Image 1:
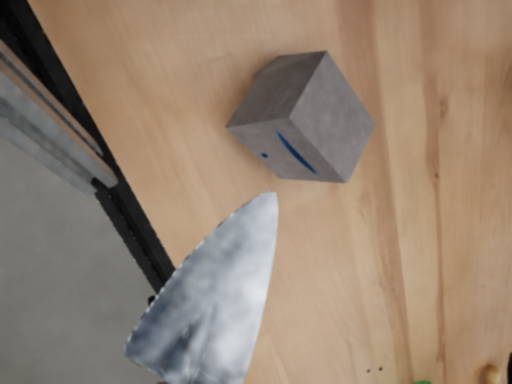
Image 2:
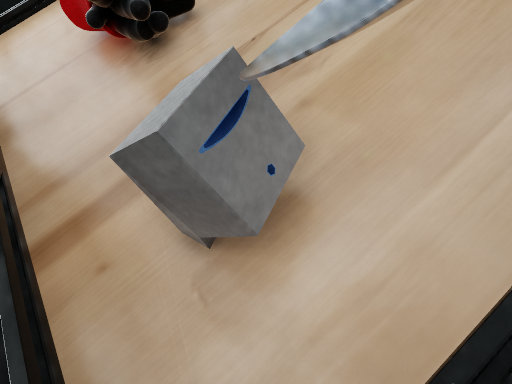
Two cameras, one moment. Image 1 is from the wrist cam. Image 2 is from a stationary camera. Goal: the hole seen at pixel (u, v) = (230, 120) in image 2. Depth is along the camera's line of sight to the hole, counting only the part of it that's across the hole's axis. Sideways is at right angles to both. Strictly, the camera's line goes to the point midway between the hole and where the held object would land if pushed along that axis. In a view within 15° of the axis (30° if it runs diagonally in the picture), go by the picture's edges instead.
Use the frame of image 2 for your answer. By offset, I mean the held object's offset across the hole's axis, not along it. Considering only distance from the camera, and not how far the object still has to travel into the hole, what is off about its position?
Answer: It is too close to the camera

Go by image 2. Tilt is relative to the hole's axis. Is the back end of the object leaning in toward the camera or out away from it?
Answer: toward

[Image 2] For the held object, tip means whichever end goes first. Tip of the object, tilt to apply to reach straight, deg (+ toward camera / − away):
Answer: 2°

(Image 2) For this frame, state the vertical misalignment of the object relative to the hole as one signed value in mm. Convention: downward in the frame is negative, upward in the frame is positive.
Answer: +10.5 mm

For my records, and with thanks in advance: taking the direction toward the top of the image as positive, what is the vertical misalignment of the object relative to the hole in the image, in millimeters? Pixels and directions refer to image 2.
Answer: +10.5 mm
